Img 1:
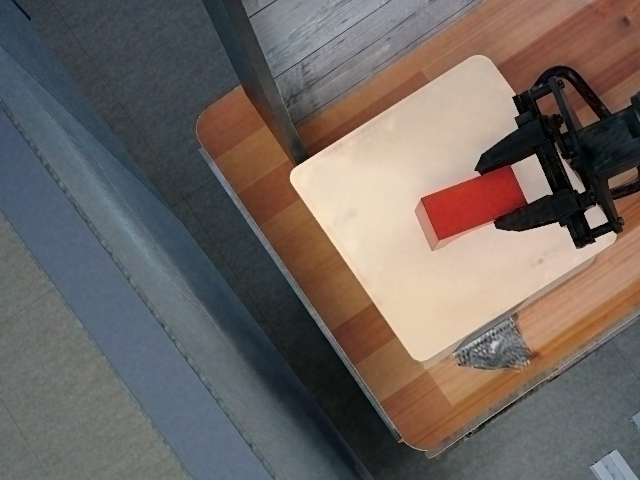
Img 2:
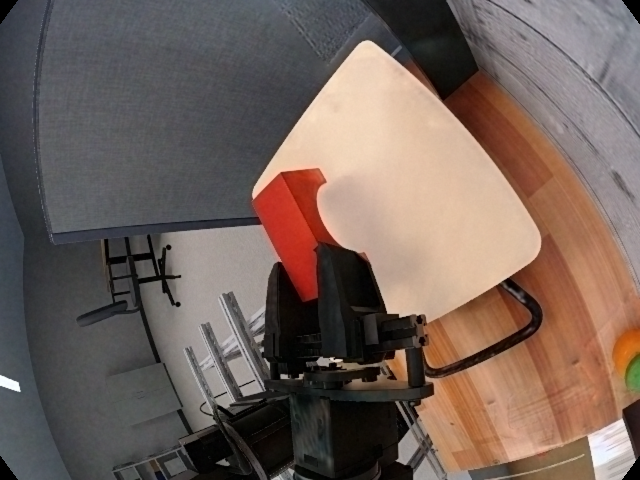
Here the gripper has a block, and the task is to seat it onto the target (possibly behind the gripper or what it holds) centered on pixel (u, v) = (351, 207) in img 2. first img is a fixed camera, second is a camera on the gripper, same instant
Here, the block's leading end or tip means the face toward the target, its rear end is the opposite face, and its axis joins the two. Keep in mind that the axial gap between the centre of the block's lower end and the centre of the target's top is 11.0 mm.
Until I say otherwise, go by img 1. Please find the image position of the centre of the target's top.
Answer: (450,205)
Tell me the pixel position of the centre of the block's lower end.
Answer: (466,214)
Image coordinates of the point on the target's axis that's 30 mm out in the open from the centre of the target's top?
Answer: (450,194)
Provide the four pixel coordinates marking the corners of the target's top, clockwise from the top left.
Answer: (284,173), (487,44), (622,237), (411,372)
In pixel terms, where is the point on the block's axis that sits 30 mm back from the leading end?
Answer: (475,201)
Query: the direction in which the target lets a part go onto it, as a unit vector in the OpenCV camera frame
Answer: [0.10, 0.18, 0.98]
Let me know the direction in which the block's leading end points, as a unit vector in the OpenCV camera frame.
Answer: [-0.08, 0.24, 0.97]
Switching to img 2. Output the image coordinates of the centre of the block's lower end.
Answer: (328,226)
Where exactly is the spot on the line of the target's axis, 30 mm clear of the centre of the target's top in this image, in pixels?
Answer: (315,208)
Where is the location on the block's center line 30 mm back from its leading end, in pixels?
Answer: (291,241)
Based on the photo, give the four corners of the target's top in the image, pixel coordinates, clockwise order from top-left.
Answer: (365,35), (554,256), (331,364), (247,189)
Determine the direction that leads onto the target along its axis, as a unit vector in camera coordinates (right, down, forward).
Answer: [0.67, -0.10, 0.74]
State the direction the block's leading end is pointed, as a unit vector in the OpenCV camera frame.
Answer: [0.60, -0.27, 0.75]
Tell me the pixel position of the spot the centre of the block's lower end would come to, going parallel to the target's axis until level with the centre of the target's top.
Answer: (340,225)
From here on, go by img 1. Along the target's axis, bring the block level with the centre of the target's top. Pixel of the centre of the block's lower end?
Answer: (466,218)
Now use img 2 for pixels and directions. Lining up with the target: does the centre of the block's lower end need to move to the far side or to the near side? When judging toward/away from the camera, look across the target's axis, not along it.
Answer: Near side
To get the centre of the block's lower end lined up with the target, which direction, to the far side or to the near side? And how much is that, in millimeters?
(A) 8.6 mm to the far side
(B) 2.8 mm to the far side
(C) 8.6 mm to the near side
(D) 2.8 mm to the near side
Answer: C
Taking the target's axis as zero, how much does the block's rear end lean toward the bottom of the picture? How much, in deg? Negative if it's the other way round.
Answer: 10
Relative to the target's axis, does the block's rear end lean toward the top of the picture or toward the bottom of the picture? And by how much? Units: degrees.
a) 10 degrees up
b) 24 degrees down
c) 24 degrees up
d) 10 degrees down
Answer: d
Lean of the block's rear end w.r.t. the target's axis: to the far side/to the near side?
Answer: Near side
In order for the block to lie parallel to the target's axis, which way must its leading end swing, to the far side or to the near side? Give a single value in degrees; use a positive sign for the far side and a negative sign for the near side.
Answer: -4
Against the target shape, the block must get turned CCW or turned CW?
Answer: CCW
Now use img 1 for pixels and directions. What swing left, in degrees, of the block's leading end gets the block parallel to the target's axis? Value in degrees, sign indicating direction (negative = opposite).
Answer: -10
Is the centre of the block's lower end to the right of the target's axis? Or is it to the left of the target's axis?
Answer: Right
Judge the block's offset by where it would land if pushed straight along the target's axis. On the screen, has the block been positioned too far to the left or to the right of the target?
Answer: It has been positioned too far to the right.
